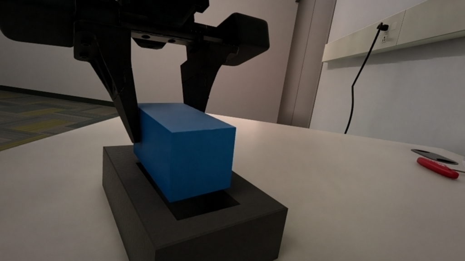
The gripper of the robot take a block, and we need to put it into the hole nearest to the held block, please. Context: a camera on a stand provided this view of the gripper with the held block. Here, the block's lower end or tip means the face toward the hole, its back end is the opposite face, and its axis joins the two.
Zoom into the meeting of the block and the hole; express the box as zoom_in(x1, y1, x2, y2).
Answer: zoom_in(60, 30, 280, 250)
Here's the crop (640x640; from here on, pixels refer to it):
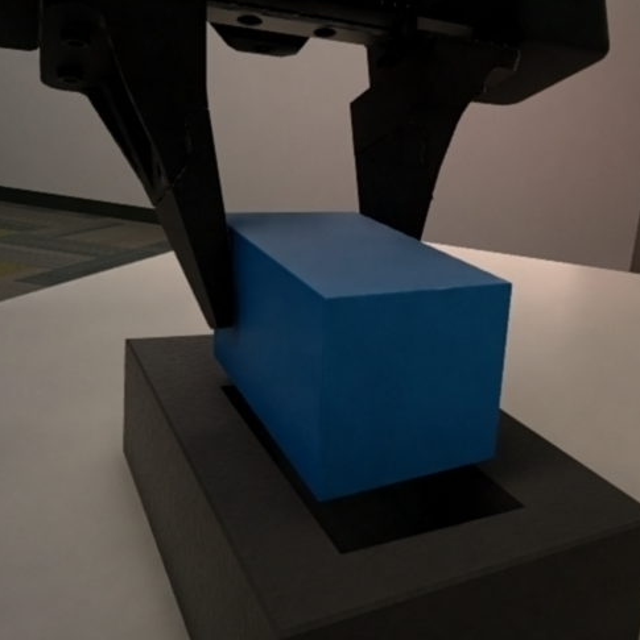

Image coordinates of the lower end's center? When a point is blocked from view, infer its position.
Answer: (337, 401)

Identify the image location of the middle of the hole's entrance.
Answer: (354, 439)

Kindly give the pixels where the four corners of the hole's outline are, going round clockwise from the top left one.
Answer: (219, 386), (362, 372), (525, 507), (340, 554)

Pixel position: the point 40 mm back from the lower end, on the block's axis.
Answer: (343, 243)

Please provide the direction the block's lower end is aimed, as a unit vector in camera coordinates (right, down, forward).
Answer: [-0.10, 0.96, 0.27]

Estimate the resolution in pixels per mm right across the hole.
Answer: 4.3

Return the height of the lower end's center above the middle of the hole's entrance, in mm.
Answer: 6.0 mm

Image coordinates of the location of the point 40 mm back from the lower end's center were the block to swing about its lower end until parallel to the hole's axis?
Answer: (352, 242)

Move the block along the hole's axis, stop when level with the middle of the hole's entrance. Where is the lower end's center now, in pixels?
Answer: (335, 423)

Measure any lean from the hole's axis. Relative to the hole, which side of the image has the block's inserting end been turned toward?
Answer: Right

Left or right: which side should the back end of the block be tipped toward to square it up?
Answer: Right

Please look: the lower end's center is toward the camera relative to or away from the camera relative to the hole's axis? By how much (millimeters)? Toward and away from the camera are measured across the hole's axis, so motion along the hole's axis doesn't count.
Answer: Away, 8.5 mm

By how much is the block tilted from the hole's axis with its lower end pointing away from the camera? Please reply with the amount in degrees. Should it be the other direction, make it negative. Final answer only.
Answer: 2

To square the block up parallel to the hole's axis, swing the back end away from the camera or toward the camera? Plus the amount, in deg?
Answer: Away, 2°

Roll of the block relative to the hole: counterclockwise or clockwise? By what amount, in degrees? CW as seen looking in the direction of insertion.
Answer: Clockwise, 1°

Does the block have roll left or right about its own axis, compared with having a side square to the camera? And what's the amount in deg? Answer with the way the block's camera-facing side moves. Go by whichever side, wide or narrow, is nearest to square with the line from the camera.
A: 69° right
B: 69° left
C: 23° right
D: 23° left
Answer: C
